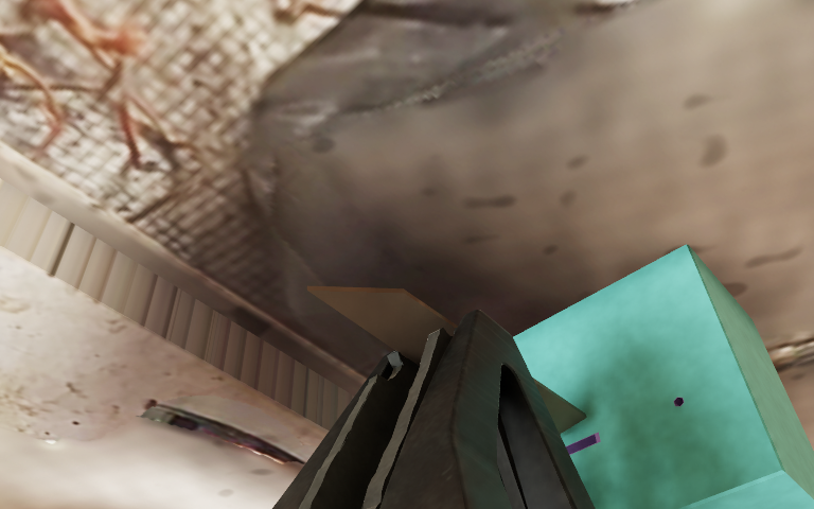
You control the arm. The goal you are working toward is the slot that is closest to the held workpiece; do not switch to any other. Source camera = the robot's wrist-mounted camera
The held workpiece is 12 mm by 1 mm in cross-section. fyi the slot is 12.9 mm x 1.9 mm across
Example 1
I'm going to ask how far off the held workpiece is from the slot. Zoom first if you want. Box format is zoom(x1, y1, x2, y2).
zoom(500, 380, 610, 490)
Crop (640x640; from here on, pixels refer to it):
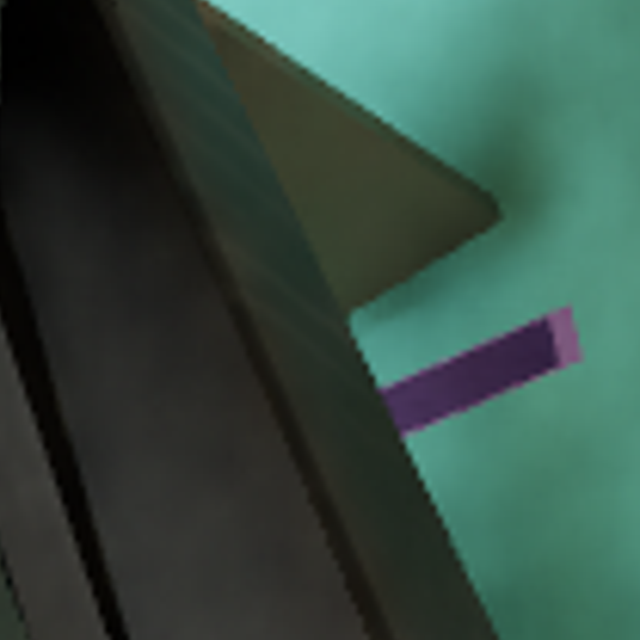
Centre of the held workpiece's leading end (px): (355, 297)
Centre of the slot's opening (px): (389, 413)
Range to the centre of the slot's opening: 15.9 cm
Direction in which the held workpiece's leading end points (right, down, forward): [0.66, 0.49, 0.57]
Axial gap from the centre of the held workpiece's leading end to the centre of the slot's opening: 1.6 mm
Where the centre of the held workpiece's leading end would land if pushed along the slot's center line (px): (380, 315)
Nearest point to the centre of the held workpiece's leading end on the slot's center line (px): (363, 395)

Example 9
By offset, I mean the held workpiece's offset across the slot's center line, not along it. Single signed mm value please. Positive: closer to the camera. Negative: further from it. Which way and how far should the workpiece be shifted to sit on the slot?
2.6

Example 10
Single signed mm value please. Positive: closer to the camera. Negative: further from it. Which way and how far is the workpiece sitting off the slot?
-2.6

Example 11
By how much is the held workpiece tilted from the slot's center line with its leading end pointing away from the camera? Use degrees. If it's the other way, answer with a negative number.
1

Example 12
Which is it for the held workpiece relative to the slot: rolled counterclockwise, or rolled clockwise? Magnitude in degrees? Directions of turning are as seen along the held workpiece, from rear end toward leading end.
7° counterclockwise

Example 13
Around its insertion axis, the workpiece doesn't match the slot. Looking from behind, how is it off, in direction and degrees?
Counter-clockwise by 7°
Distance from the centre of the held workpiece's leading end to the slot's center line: 3.6 mm
